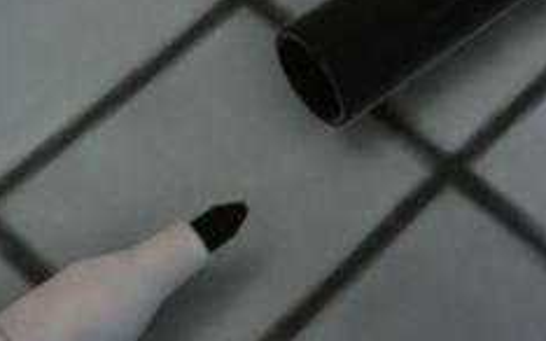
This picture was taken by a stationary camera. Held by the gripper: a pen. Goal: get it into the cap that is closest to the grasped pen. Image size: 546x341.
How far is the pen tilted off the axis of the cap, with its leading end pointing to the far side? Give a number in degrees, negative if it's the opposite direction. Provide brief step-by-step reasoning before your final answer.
If it were straight, the pen would be seen about 75° from end-on
It's seen about 76° from end-on
Its back end leans 76 - 75 = 1° to the far side, so its leading end points to the near side
Final answer: -1
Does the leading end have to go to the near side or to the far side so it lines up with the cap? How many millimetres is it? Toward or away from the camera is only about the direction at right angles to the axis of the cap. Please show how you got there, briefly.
Leading end at (245, 206), cap at (309, 79)
Gap along the axis ≈ 17.6 mm
Pushed straight in, it lands at (360, 128)
Its miss has a component of 15.8 px to the near side
Scale that way ≈ 2.9 px/mm
Offset = 15.8 / 2.9 = 5.4 mm
Final answer: 5.4 mm to the far side
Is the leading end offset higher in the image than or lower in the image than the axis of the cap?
lower
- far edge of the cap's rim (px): (296, 89)
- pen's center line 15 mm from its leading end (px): (140, 278)
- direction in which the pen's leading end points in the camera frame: [0.80, -0.54, 0.25]
